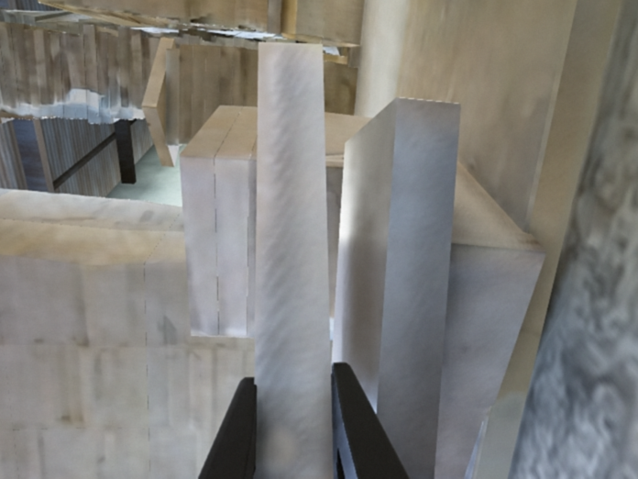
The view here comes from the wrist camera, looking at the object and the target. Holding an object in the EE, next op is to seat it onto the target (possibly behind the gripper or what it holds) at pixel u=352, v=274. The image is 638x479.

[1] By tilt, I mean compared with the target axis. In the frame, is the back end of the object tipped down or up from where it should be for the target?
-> down

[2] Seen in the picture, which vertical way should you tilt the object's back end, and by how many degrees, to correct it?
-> Up, 4°

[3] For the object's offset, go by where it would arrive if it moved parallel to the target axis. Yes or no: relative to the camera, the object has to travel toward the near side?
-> No
